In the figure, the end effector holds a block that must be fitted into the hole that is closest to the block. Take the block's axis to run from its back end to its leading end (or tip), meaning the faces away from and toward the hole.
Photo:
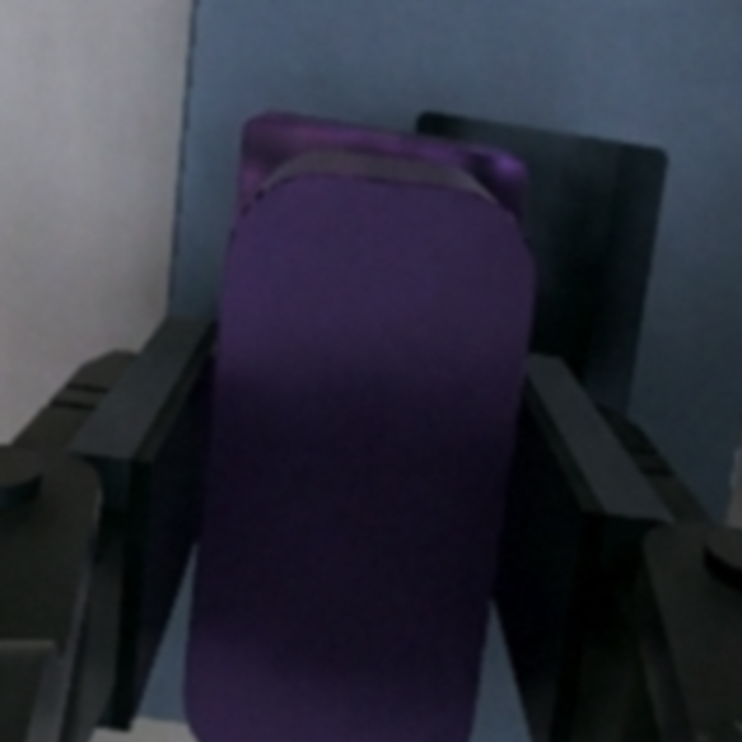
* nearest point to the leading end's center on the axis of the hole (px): (510, 373)
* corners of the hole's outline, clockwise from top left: (417, 110), (671, 138), (594, 612), (360, 581)
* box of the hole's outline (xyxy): [360, 110, 671, 612]
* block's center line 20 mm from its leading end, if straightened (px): (350, 433)

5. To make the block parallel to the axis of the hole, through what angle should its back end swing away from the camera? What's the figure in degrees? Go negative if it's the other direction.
0

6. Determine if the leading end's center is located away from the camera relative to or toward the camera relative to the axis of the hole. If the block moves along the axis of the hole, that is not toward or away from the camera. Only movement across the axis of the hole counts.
toward

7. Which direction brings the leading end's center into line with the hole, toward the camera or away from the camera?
away
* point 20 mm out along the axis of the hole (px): (538, 436)

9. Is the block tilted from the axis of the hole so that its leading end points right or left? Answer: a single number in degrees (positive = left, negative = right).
+1
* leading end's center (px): (354, 366)
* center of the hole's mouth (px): (509, 370)
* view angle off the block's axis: 20°
